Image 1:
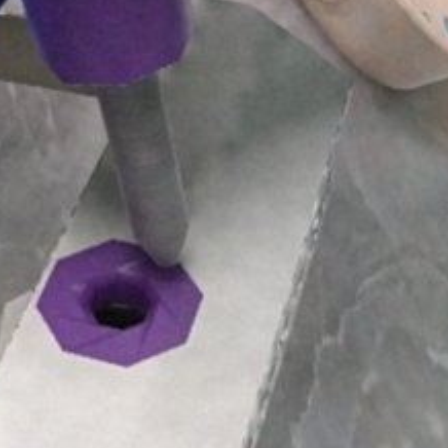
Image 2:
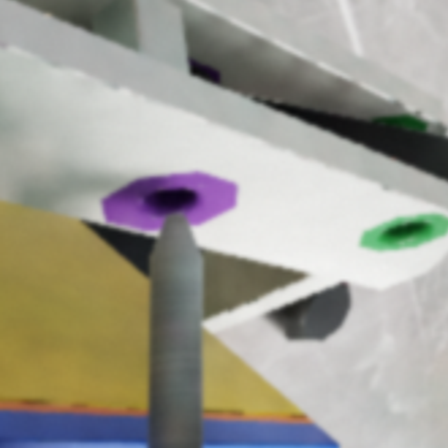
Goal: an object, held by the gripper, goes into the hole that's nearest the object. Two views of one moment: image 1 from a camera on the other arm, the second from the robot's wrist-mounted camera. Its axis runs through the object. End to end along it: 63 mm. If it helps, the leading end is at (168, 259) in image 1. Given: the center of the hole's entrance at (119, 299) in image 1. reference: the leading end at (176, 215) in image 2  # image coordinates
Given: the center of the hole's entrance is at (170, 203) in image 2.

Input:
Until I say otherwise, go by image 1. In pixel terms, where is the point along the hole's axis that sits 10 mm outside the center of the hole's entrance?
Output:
(119, 237)
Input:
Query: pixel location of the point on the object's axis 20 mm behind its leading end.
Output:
(134, 114)
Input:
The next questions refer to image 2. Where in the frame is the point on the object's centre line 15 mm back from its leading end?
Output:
(175, 345)
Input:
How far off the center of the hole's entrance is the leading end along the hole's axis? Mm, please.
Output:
4.1 mm
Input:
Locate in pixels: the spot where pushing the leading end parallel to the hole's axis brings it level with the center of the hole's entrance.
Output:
(172, 184)
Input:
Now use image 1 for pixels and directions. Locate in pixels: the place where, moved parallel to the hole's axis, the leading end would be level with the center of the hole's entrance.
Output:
(166, 284)
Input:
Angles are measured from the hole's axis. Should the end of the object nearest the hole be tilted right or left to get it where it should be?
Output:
left
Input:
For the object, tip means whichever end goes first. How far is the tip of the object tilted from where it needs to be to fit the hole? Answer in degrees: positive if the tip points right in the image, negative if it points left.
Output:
+11°
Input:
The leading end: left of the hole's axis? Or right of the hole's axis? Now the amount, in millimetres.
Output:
5.1 mm right
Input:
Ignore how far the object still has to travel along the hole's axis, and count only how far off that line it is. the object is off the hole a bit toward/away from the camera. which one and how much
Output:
away, 2.4 mm
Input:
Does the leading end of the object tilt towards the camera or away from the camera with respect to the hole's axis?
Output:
Towards
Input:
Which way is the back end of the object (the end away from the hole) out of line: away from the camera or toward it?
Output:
Away from the camera
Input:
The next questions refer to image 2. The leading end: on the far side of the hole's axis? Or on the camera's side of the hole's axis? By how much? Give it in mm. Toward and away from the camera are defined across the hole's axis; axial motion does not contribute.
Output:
5.6 mm to the camera's side
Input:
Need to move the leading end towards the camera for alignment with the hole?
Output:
No
